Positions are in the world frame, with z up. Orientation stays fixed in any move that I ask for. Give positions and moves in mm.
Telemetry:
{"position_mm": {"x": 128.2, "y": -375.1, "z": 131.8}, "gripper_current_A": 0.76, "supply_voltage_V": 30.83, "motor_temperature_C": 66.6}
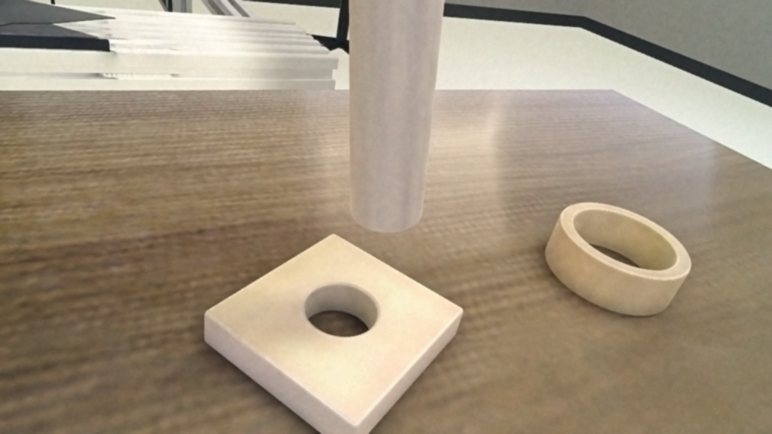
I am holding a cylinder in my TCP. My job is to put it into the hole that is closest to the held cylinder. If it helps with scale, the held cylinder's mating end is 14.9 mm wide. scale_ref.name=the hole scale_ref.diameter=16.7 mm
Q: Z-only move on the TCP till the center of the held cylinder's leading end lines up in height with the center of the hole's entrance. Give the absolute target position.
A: {"x": 128.2, "y": -375.1, "z": 102.8}

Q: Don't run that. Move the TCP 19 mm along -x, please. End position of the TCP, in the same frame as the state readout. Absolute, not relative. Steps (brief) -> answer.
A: Now at {"x": 128.2, "y": -375.1, "z": 131.8}
Move by {"x": -19.0, "y": 0.0, "z": 0.0}
x: 128.2 - 19.0 = 109.2
y: -375.1 + 0.0 = -375.1
z: 131.8 + 0.0 = 131.8
=> {"x": 109.2, "y": -375.1, "z": 131.8}
